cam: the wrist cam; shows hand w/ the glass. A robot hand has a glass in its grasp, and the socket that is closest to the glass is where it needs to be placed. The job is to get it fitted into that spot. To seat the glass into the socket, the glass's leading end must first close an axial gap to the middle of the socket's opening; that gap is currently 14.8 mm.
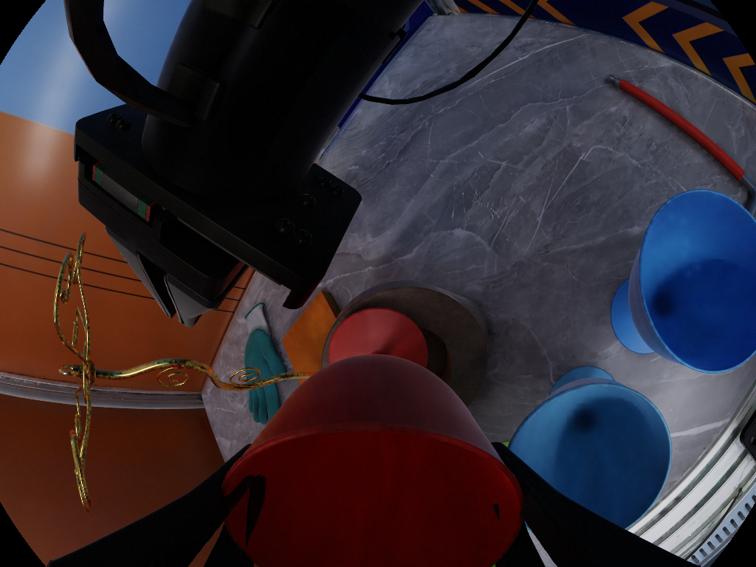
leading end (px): (378, 356)
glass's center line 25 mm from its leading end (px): (377, 367)
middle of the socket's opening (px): (406, 370)
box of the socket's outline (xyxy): [358, 325, 452, 409]
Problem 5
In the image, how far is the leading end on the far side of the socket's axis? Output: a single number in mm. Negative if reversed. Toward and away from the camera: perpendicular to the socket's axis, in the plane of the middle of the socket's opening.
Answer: -21.7
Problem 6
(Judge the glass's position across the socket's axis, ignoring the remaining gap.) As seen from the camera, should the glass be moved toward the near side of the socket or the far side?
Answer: far
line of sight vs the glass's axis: 19 deg
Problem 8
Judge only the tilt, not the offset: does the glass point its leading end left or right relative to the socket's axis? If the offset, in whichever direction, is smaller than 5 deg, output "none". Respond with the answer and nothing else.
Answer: none
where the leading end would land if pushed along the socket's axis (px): (378, 348)
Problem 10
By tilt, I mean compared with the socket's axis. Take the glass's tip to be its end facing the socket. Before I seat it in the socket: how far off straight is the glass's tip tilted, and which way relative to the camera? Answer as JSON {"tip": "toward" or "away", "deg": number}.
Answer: {"tip": "away", "deg": 5}
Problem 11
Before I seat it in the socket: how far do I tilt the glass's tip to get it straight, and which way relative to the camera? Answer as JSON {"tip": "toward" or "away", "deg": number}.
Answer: {"tip": "toward", "deg": 5}
